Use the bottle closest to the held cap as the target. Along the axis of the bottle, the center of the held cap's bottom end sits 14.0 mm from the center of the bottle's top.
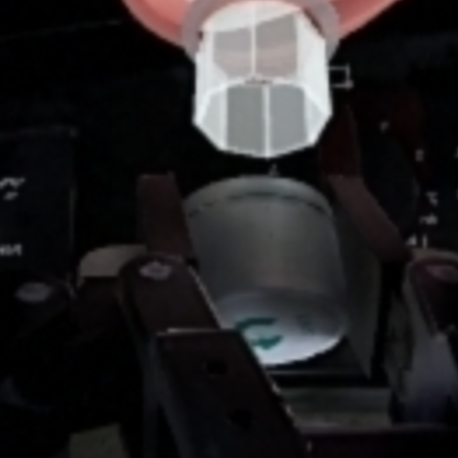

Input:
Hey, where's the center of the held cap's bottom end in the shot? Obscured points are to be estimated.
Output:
(250, 221)
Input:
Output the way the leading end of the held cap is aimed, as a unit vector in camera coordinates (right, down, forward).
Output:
[0.00, -0.73, 0.69]
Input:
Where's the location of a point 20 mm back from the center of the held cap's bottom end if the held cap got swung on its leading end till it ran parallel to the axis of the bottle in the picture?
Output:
(251, 316)
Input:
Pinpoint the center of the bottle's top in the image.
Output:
(260, 118)
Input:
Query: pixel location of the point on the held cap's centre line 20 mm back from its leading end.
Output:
(264, 315)
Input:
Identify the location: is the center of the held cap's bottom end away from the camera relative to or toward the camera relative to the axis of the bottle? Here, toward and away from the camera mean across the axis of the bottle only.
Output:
away
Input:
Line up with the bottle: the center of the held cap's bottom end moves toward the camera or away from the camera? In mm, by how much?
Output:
toward, 14.7 mm
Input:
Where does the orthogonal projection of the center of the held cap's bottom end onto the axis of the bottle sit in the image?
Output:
(261, 178)
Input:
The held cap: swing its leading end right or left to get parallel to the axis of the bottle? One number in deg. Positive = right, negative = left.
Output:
7
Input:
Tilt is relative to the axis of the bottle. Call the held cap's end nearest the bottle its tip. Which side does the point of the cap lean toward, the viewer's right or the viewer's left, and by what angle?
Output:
The viewer's left, 7°
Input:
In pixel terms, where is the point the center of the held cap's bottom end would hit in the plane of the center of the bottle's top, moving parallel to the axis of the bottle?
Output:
(249, 162)
